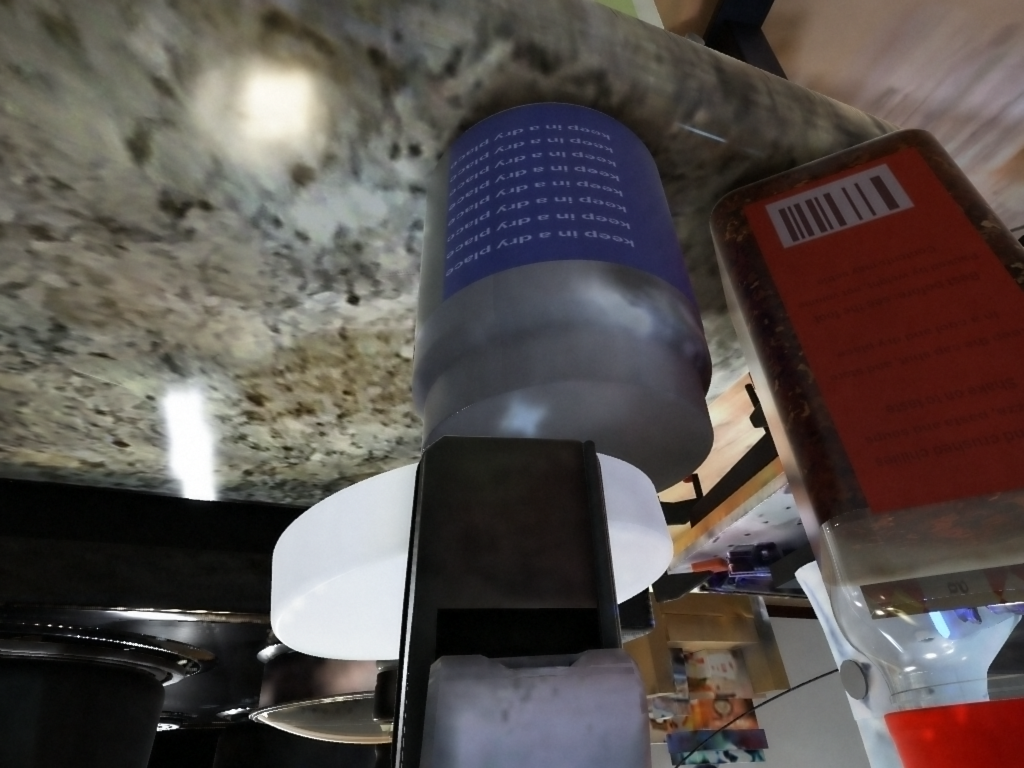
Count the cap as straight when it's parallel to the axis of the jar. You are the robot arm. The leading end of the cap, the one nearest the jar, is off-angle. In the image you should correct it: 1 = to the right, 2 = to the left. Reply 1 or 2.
1

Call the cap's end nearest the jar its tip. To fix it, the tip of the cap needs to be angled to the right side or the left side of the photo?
It needs to be angled to the right side.

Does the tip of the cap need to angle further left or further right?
Further right

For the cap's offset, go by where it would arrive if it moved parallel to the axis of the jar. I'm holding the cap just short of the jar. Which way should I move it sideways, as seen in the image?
Right.

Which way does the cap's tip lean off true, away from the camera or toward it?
Away

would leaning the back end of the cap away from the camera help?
yes

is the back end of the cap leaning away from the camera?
no

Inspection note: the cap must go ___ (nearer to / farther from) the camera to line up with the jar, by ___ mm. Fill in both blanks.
Farther from, 6.1 mm
